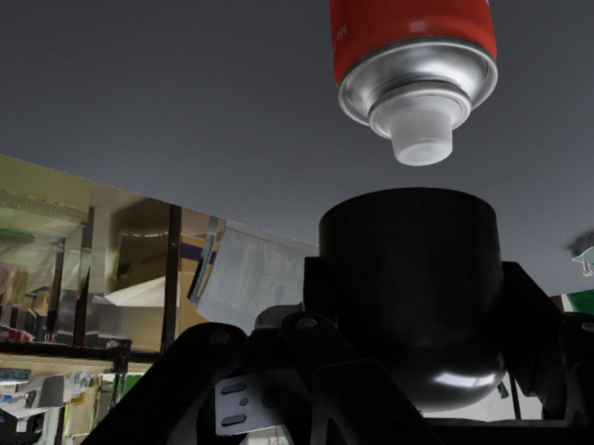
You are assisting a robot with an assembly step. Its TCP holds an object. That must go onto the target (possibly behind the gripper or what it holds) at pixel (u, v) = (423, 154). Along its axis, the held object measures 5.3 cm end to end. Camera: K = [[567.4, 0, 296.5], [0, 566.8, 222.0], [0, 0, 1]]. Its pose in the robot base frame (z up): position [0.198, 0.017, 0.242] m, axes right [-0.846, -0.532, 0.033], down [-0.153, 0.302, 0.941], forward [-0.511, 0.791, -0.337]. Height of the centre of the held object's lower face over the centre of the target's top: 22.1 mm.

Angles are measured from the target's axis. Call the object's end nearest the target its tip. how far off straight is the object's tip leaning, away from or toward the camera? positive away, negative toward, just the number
+4°

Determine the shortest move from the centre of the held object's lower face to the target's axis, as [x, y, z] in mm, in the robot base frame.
[-4.6, -6.4, 0.0]

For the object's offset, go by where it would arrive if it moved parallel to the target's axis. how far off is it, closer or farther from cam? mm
farther, 1.2 mm

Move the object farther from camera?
No

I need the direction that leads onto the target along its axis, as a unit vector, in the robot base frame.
[0.00, 0.00, -1.00]

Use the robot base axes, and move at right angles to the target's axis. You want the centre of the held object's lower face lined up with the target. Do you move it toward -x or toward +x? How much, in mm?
-x, 4.6 mm

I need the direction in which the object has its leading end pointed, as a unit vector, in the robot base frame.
[-0.08, 0.03, -1.00]

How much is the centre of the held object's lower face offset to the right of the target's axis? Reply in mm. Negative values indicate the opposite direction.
-7.8

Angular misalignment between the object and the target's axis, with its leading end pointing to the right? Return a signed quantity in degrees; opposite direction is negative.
+2

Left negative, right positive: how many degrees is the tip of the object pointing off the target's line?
2°
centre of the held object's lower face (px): (405, 226)
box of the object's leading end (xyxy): [318, 186, 496, 255]
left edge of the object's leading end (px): (320, 232)
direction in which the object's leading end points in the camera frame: [0.02, -0.92, 0.40]
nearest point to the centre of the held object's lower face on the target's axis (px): (431, 222)
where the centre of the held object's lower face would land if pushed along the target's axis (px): (398, 159)
